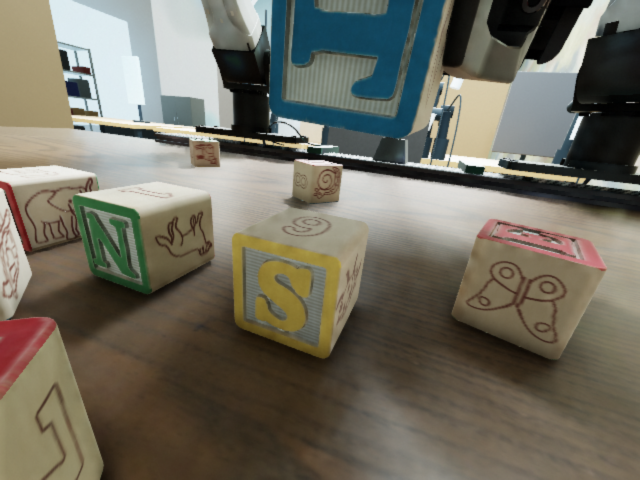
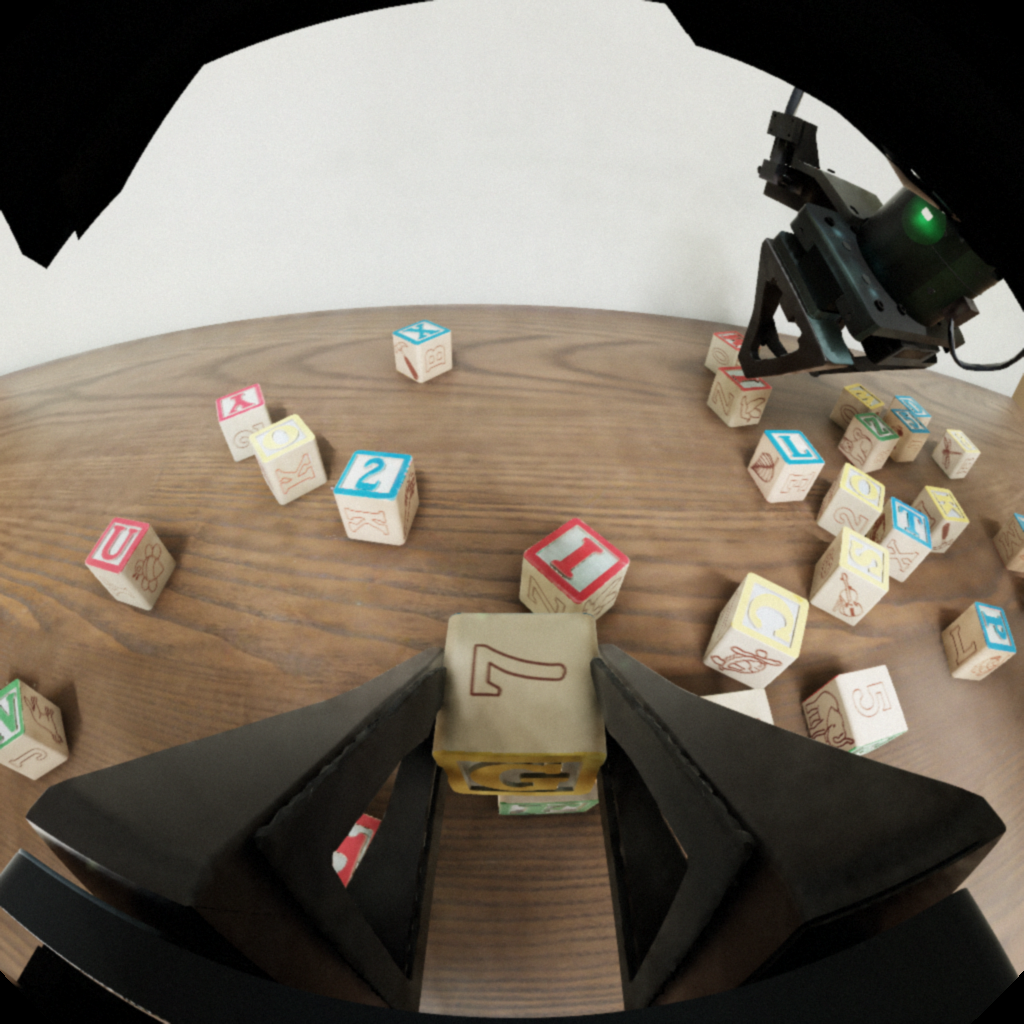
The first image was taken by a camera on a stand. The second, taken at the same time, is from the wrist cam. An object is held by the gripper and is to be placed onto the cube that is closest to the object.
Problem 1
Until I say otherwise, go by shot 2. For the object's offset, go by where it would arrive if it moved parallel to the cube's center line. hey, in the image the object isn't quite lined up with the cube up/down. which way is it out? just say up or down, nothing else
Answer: down
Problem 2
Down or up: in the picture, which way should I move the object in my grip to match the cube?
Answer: up
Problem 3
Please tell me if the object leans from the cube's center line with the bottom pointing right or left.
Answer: Right
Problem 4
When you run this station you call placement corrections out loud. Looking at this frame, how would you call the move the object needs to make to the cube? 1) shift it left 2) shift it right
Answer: 2
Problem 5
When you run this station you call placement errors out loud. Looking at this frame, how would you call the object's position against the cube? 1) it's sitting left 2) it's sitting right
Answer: 1
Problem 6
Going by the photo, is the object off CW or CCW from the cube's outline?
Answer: It's off 2° CW.
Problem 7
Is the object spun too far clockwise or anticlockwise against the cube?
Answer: clockwise
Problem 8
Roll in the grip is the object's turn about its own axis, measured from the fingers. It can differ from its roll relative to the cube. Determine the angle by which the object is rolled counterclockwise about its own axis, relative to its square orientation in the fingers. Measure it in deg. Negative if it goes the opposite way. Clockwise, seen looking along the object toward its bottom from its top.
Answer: -1
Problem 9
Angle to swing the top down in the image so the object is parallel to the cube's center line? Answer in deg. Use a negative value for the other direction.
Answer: 5
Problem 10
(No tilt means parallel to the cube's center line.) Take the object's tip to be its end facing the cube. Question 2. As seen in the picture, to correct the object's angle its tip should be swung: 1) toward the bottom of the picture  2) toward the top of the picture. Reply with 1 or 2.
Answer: 2
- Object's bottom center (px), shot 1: (355, 124)
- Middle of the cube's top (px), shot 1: (308, 226)
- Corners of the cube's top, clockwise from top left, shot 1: (231, 231), (287, 206), (369, 222), (339, 258)
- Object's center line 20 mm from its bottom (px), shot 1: (373, 21)
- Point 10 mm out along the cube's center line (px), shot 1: (310, 191)
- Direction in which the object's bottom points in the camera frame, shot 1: [-0.12, 0.88, 0.47]
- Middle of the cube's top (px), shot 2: (550, 753)
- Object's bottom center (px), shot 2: (523, 735)
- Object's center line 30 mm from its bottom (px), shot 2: (520, 678)
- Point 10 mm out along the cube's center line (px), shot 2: (554, 745)
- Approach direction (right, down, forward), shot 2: [-0.04, 0.68, 0.73]
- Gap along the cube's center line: 27 mm
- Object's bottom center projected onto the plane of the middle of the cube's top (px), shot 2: (517, 760)
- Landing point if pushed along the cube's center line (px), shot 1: (342, 231)
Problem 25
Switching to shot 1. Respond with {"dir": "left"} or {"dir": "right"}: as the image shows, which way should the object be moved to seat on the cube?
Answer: {"dir": "left"}
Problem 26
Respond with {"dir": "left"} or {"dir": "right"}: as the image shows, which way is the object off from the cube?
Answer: {"dir": "right"}
